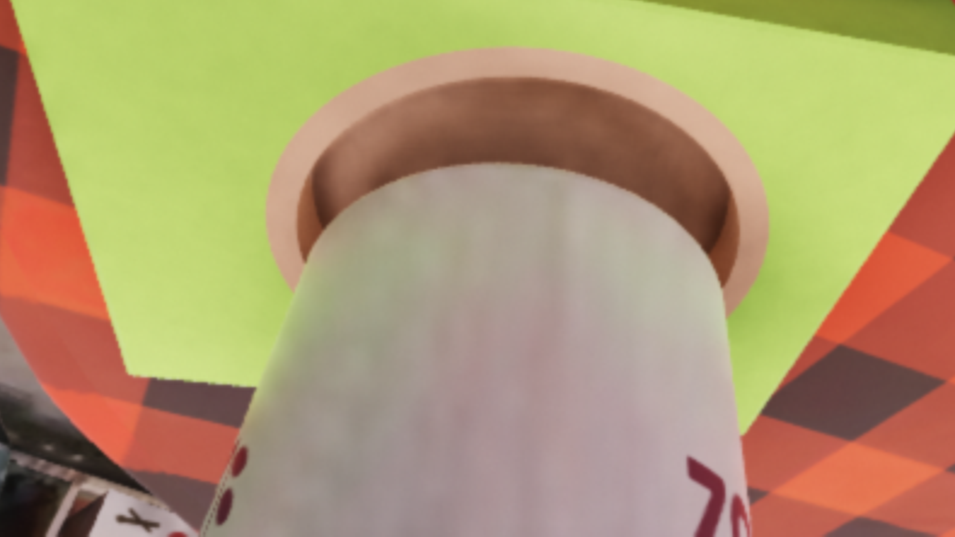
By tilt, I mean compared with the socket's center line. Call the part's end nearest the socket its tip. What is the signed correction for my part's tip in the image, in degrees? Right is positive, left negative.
-2°
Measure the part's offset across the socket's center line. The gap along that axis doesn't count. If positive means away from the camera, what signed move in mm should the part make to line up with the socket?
-12.5 mm
